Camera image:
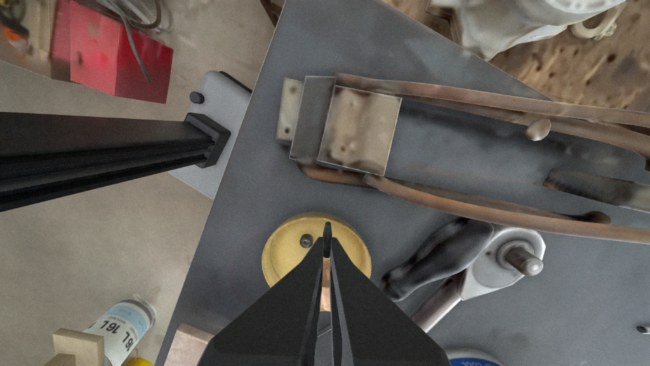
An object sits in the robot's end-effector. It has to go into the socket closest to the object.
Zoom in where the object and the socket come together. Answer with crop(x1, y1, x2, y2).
crop(280, 200, 380, 300)
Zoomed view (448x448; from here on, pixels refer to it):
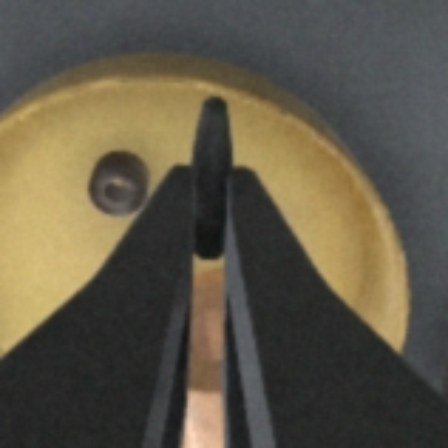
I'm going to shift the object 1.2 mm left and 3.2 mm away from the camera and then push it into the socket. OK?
No. Swing the object's rear end 8° left, pivoting on its leading end. Then make that move, and slide it straight in.
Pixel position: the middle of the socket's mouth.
(215, 333)
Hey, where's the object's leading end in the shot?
(209, 247)
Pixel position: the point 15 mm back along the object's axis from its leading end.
(211, 159)
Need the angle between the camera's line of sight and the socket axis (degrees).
37
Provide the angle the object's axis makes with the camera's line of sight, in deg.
42
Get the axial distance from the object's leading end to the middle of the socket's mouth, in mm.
21.3
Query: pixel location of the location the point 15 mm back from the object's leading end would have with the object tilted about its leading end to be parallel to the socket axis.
(194, 161)
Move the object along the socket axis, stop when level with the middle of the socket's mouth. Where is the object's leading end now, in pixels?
(226, 352)
